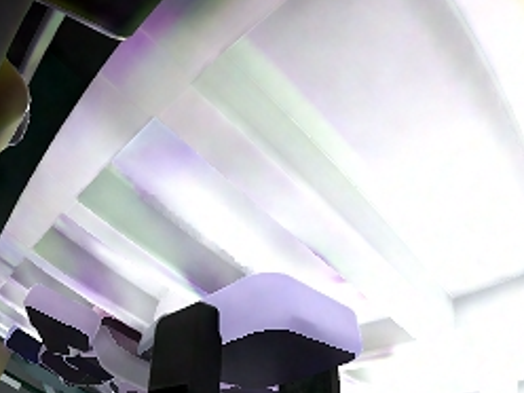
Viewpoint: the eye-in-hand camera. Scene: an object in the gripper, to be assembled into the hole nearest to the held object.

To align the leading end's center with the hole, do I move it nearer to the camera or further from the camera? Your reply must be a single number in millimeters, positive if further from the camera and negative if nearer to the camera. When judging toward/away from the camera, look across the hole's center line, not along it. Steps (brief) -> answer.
Leading end at (261, 318), hole at (269, 285)
Gap along the axis ≈ 16.4 mm
Pushed straight in, it lands at (271, 274)
Its miss has a component of 11.6 px nearer to the camera
Scale that way ≈ 1.46 px/mm
Offset = 11.6 / 1.46 = 7.9 mm
Answer: 7.9

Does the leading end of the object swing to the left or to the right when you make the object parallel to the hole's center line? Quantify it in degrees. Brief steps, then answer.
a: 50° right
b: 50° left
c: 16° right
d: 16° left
Leading end at (261, 318)
10 mm back along its center line: (263, 348)
If it were straight, that would be at (253, 347)
The difference has a component of 9.1 px to the right
At about 3.4 px/mm, that's 9.1 / 3.4 = 2.7 mm
Its rear end leans asin(2.7 / 10) = 16° that way, so its leading end points to the left
Answer: c

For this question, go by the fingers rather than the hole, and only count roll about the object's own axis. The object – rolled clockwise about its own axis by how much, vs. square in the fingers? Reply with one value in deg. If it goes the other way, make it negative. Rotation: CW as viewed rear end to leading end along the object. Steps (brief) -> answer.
Across its leading end, its midline runs from (209, 339) to (324, 289)
Square in the fingers, that would run from (210, 339) to (323, 289)
So it's rolled about 1° clockwise
Answer: 1

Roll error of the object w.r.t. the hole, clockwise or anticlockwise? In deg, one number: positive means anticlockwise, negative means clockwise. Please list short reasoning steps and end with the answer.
Across its leading end, its midline runs from (209, 339) to (324, 289)
Matched to the hole, that would run from (211, 340) to (322, 288)
So it's rolled about 2° clockwise
Answer: -2

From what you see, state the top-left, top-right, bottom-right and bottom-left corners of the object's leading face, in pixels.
(154, 318), (269, 258), (364, 311), (255, 354)

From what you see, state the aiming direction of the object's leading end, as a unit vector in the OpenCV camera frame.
[-0.05, -0.70, 0.71]

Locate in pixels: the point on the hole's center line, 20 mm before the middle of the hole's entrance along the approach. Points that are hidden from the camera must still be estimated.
(256, 337)
